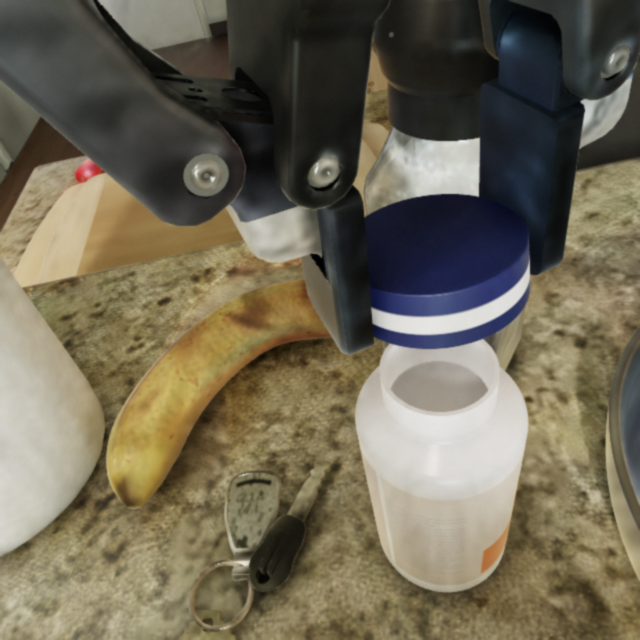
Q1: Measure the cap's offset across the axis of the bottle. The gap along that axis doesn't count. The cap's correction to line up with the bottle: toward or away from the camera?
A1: Away
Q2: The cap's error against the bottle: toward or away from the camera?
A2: Toward
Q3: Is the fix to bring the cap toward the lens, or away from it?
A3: Away from the lens, 2.6 mm.
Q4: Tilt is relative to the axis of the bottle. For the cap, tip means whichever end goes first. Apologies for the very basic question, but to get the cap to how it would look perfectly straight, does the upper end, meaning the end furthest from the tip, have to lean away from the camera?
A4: No
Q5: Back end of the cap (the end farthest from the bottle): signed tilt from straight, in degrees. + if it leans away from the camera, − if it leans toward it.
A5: 5°
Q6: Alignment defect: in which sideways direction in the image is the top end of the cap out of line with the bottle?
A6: Left
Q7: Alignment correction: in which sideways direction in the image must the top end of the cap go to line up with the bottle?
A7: Right
